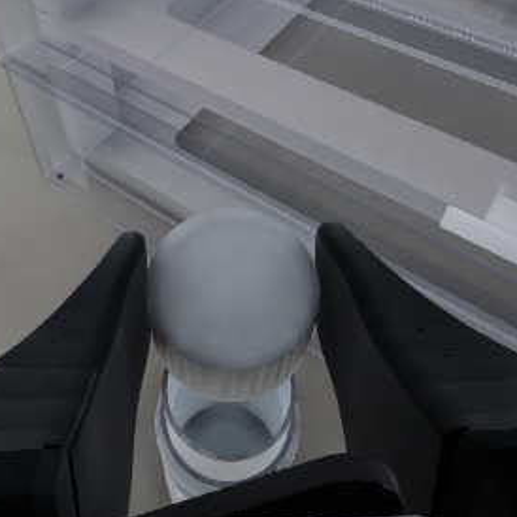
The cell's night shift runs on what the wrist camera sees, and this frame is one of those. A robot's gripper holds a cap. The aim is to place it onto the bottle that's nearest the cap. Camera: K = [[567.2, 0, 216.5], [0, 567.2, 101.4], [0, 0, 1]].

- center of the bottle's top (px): (229, 384)
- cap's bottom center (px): (230, 317)
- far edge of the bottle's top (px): (232, 318)
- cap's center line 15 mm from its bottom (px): (232, 285)
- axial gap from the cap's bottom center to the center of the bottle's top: 12.6 mm
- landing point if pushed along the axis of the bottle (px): (229, 341)
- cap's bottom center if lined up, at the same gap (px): (230, 362)
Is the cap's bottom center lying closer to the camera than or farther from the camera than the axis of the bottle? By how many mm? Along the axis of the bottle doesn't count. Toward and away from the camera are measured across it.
farther, 9.7 mm
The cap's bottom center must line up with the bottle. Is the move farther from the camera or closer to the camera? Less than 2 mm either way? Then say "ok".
closer
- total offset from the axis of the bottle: 9.8 mm
